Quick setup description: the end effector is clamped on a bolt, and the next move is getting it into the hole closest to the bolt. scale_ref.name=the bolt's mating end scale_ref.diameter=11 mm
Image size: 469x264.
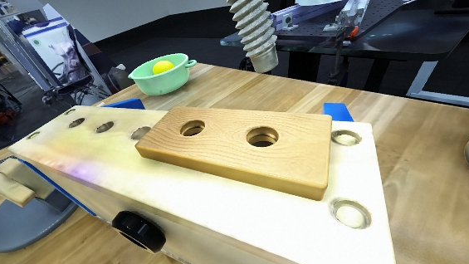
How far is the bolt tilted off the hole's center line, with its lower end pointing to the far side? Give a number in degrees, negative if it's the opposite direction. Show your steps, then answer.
If it were straight, the bolt would be seen about 69° from end-on
It's seen about 72° from end-on
Its top leans 72 - 69 = 3° to the far side, so its lower end points to the near side
So: -3
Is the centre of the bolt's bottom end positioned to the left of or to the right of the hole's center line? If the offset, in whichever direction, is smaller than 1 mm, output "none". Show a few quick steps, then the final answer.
Lower end at [267, 68], hole at [262, 136]
Gap along the axis ≈ 25.3 mm
Pushed straight in, it lands at [267, 123]
Its miss has a component of 6.1 px right
Scale that way ≈ 2.34 px/mm
Offset = 6.1 / 2.34 = 2.6 mm
So: Right
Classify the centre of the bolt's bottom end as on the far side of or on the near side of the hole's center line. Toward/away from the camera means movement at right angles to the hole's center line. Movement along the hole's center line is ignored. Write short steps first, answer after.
Lower end at [267, 68], hole at [262, 136]
Gap along the axis ≈ 25.3 mm
Pushed straight in, it lands at [267, 123]
Its miss has a component of 12.4 px to the far side
Scale that way ≈ 1.38 px/mm
Offset = 12.4 / 1.38 = 9.0 mm
So: Far side
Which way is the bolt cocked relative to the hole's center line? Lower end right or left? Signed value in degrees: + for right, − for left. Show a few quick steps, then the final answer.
Lower end at [267, 68]
20 mm back along its center line: [248, 8]
If it were straight, that would be at [266, 1]
The difference has a component of 18.5 px left
At about 3.47 px/mm, that's 18.5 / 3.47 = 5.3 mm
Its top leans asin(5.3 / 20) = 15° that way, so its lower end points right
So: 15
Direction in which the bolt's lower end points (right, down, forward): [0.46, 0.72, 0.52]
